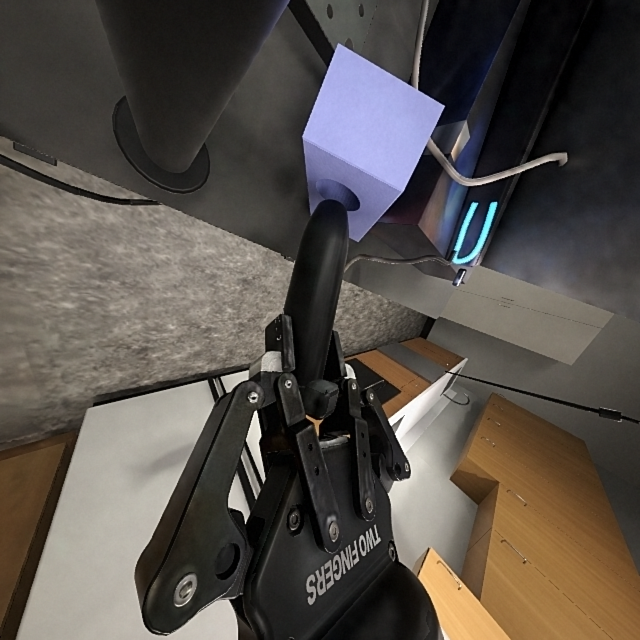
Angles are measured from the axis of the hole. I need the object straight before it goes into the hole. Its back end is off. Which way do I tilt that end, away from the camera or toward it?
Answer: Away from the camera.
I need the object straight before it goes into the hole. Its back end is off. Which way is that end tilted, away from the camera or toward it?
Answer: Toward the camera.
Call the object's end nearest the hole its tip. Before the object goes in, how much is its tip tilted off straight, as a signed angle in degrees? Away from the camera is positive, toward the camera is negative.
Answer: +19°
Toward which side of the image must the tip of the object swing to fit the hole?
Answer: Right
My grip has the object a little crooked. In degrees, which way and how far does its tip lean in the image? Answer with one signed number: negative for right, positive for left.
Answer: 10°
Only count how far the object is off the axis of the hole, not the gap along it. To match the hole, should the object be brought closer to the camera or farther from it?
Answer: Closer
